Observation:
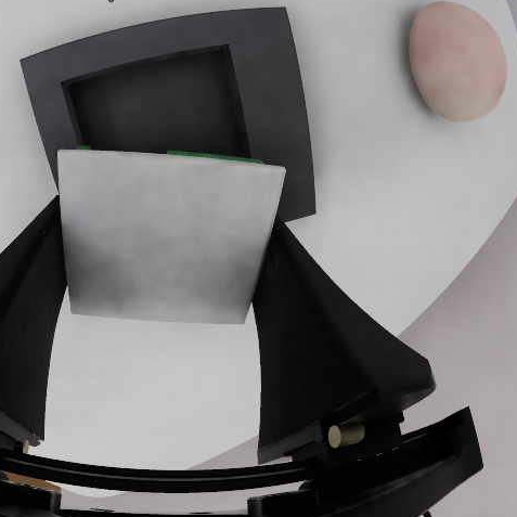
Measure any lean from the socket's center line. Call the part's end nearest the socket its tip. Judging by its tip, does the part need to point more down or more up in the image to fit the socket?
down
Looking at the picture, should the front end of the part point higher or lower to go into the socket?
lower
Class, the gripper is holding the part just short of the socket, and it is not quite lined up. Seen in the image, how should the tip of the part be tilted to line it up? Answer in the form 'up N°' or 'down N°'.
down 7°
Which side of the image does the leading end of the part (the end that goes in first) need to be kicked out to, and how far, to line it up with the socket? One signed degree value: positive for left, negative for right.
6°
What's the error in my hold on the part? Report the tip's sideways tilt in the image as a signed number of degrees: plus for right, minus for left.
6°
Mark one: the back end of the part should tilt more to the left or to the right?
right
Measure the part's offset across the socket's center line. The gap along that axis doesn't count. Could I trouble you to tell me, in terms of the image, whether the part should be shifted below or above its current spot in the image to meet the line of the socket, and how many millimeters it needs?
Above, 30.5 mm
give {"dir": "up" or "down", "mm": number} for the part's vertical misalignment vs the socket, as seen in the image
{"dir": "down", "mm": 30.5}
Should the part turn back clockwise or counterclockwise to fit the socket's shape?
counterclockwise
